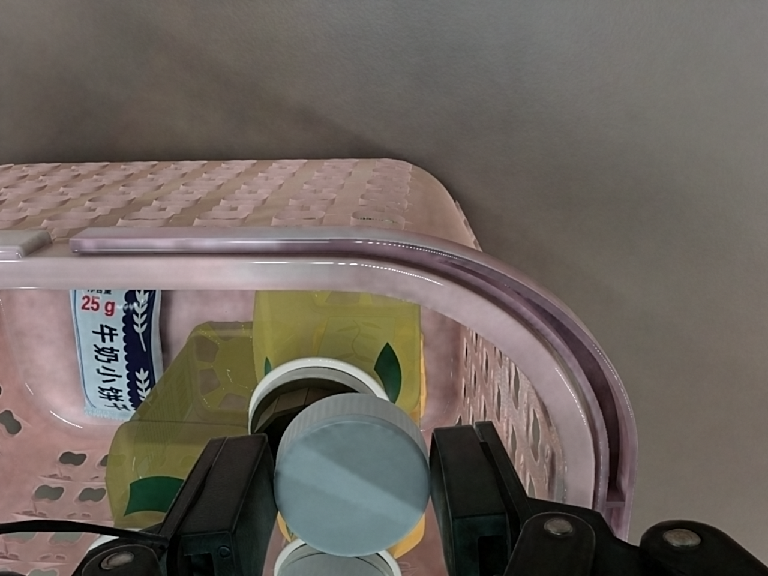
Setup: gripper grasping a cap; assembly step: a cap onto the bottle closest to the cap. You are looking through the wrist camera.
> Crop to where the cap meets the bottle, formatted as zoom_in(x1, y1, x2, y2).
zoom_in(170, 196, 550, 576)
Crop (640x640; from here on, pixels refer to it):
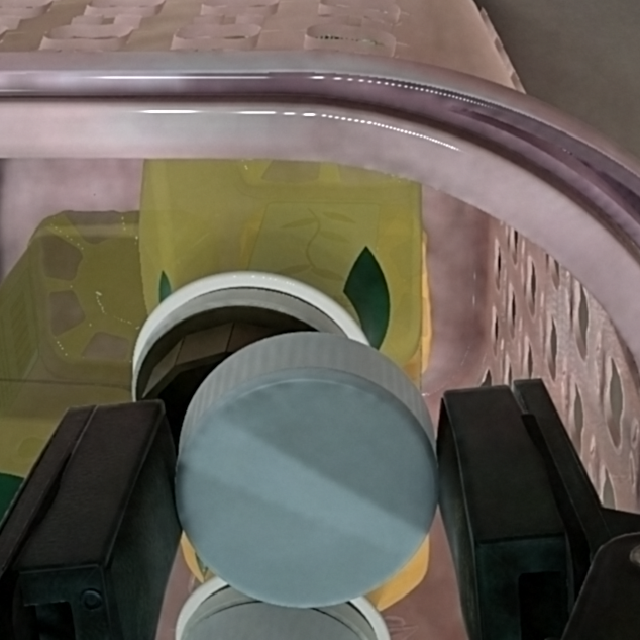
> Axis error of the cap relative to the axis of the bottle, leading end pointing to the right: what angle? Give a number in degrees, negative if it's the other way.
-4
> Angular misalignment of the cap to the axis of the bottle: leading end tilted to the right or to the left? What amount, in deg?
left, 4°
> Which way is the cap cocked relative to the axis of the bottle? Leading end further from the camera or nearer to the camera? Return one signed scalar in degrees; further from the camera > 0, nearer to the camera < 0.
11
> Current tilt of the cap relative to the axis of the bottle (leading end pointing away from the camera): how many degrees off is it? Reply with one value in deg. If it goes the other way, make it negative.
11
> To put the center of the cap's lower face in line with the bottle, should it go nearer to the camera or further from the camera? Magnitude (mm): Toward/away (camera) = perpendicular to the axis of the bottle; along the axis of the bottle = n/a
further, 4.2 mm
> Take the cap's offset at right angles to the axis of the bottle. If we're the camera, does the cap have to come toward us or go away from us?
away from us
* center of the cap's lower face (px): (308, 449)
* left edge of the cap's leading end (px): (182, 428)
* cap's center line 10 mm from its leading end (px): (307, 484)
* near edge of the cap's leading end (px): (331, 332)
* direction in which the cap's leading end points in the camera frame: [-0.04, -0.23, 0.97]
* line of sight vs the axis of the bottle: 40°
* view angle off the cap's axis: 29°
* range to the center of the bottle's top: 17.8 cm
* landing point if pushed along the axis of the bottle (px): (311, 432)
